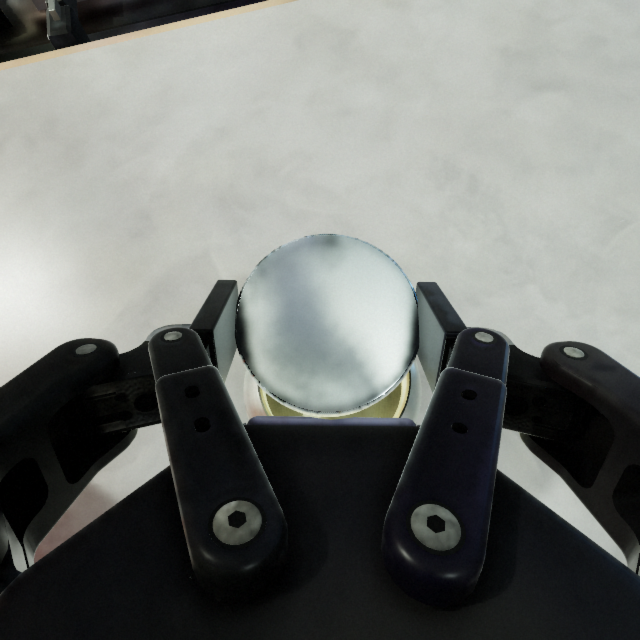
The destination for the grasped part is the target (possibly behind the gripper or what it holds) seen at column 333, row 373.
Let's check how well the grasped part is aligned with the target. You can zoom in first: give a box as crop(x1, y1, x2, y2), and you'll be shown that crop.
crop(150, 110, 530, 490)
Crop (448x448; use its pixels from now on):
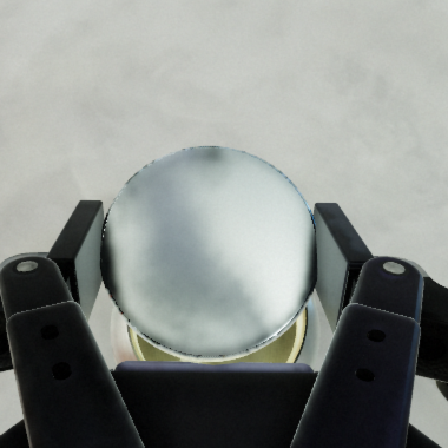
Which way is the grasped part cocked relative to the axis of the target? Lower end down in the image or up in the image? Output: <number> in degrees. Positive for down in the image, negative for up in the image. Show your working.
Lower end at x=209, y=256
10 mm back along its center line: x=209, y=248
If it were straight, that would be at x=209, y=245
The difference has a component of 2.5 px down in the image
At about 3.25 px/mm, that's 2.5 / 3.25 = 0.8 mm
Its top leans asin(0.8 / 10) = 5° that way, so its lower end points up in the image
Final answer: -5
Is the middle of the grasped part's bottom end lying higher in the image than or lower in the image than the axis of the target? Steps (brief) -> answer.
Lower end at x=209, y=256, target at x=216, y=311
Gap along the axis ≈ 11.3 mm
Pushed straight on, it lands at x=208, y=266
Its miss has a component of 44.2 px up in the image
Scale that way ≈ 2.96 px/mm
Offset = 44.2 / 2.96 = 14.9 mm
Final answer: higher
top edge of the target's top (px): x=215, y=225
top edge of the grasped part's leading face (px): x=208, y=161
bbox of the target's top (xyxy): [126, 226, 308, 407]
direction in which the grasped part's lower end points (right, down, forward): [0.00, 0.25, 0.97]
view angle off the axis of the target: 11 deg
